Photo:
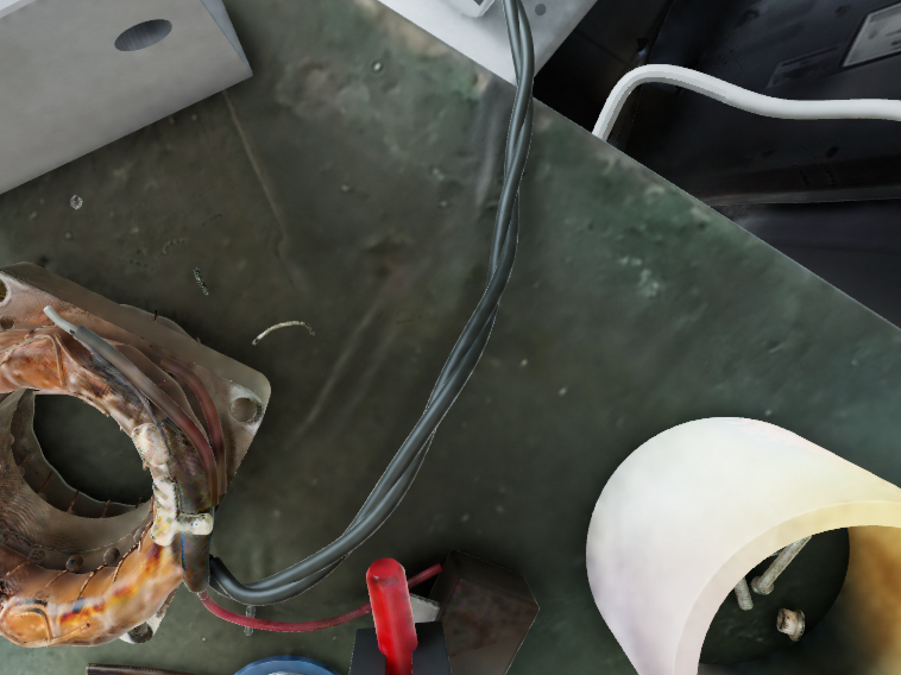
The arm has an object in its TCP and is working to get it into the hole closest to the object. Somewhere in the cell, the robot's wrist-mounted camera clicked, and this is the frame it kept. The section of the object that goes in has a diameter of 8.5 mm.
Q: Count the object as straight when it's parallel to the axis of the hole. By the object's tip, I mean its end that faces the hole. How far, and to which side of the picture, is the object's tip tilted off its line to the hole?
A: 12° to the right
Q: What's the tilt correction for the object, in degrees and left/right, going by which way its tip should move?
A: 12° left
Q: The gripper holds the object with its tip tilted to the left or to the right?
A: The tip is tilted to the right.
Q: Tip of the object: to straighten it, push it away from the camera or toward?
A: Away
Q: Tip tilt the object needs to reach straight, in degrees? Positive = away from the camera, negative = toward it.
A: +5°
